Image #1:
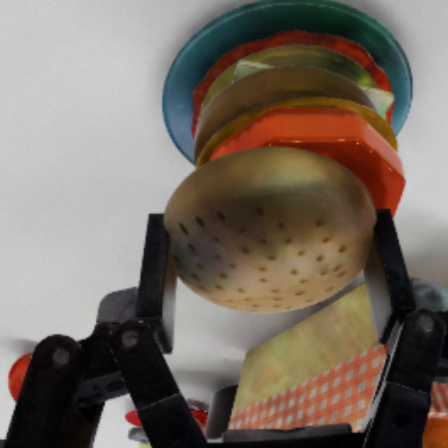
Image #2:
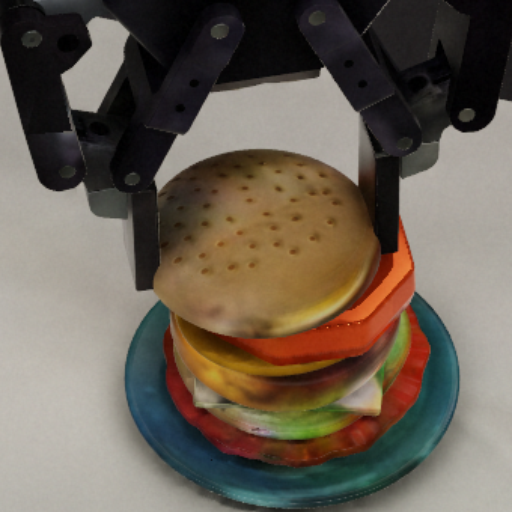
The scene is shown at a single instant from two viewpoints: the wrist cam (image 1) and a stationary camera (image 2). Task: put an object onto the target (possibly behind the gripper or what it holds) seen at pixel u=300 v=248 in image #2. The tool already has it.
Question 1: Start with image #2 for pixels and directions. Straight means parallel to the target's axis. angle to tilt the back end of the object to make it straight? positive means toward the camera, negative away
+4°
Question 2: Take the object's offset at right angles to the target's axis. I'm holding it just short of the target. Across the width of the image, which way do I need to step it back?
To the right.
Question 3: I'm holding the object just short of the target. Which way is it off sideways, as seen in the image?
Left.
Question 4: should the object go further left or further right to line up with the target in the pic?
further right
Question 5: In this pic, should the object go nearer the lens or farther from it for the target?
Farther
